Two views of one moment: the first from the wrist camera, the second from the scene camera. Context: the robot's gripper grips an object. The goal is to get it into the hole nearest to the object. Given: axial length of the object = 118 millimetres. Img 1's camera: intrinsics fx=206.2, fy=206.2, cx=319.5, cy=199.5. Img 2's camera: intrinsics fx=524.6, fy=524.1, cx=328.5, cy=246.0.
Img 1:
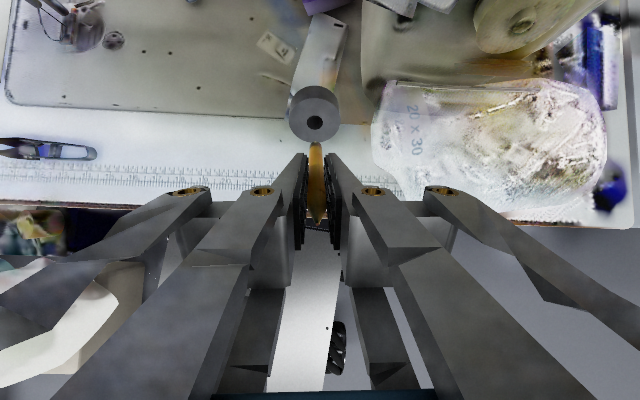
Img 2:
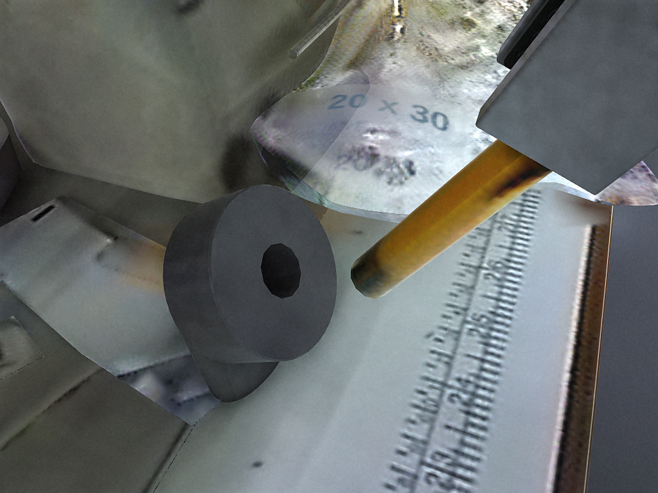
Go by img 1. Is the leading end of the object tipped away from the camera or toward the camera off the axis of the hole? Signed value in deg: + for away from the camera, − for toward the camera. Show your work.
If it were straight, the object would be seen about 42° from end-on
It's seen about 16° from end-on
Its tail end leans 42 - 16 = 26° toward the camera, so its leading end points away from the camera
Answer: +26
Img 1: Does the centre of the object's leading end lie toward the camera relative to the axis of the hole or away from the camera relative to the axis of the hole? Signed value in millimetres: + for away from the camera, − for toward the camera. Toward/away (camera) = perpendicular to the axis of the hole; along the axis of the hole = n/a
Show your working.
Img 1: leading end at (315, 147), hole at (314, 122)
Img 2: leading end at (367, 279), hole at (281, 270)
Let g be the gap along the axis, d the offset away from img 1's camera, and s the offset to the right in img 1
s ≈ 0.4 mm
In img 1 it looks 21.2 mm out along the axis: 0.58 g + 0.81 d = 21.2
In img 2 it looks 6.6 mm across the axis (down is positive): 0.76 d - 0.65 s = 6.6
Solving: g = 23.9 mm, d = 9.0 mm
Answer: +9.0
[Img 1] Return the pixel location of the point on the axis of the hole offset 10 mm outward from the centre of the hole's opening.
(314, 129)
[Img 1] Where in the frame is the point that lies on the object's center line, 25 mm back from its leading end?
(315, 155)
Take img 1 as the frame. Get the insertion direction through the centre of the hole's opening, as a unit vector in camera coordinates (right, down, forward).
[-0.02, -0.83, 0.56]
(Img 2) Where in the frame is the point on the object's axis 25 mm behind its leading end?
(424, 234)
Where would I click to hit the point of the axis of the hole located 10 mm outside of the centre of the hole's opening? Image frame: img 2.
(308, 265)
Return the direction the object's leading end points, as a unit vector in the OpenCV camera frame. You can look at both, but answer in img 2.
[-0.45, 0.45, 0.77]
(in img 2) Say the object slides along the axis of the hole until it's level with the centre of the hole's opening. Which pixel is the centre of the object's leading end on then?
(300, 290)
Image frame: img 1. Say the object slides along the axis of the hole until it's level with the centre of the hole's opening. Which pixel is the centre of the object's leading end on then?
(315, 130)
